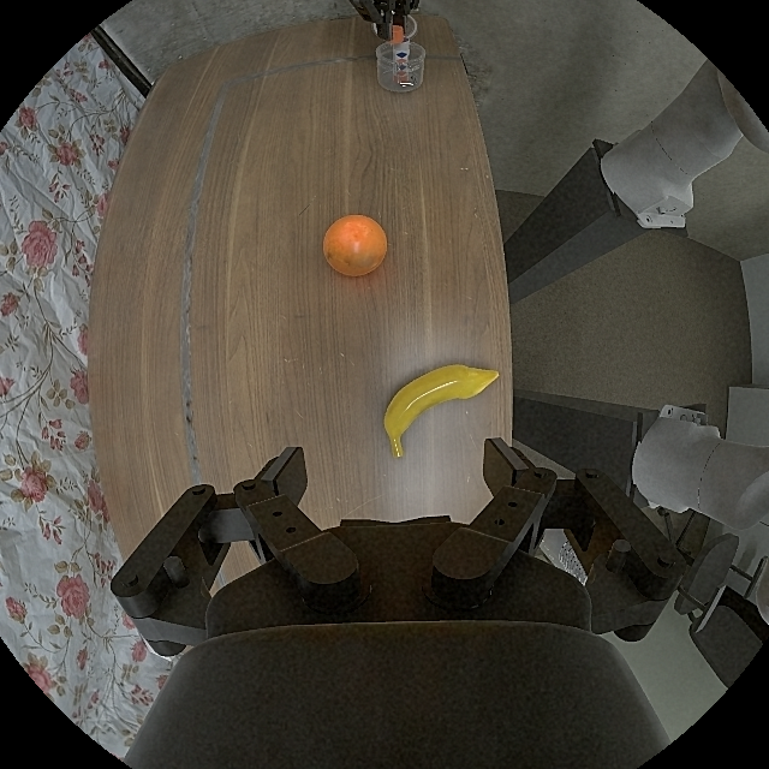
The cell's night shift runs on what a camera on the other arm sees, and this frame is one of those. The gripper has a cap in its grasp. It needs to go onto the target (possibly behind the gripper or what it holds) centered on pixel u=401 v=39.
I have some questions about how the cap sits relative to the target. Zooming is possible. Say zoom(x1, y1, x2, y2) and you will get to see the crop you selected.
zoom(350, 0, 480, 130)
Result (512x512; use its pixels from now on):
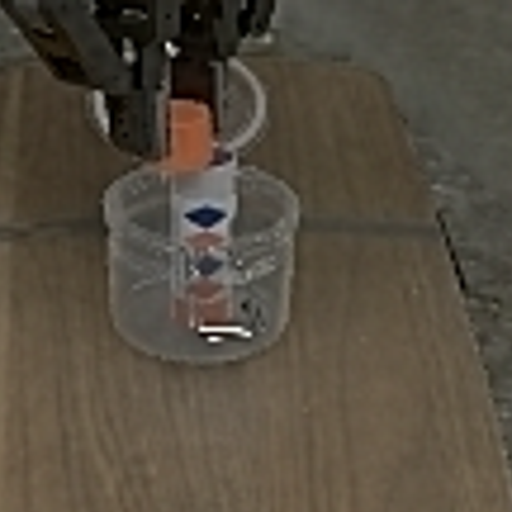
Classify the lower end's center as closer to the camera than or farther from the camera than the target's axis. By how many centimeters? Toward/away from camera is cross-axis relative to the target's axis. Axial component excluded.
Can't tell exactly from this view: somewhere between 1.60 cm closer and 0.30 cm farther. I'd look again from closer, or from another side.
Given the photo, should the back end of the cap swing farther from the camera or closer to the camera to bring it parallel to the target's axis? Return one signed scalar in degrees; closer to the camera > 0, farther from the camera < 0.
+1
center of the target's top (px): (203, 155)
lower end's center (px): (177, 158)
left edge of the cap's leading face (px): (142, 159)
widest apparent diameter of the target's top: 63 px
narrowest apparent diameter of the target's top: 26 px
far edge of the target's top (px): (203, 142)
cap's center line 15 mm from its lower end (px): (175, 129)
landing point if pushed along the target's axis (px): (177, 167)
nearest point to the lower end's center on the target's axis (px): (203, 145)
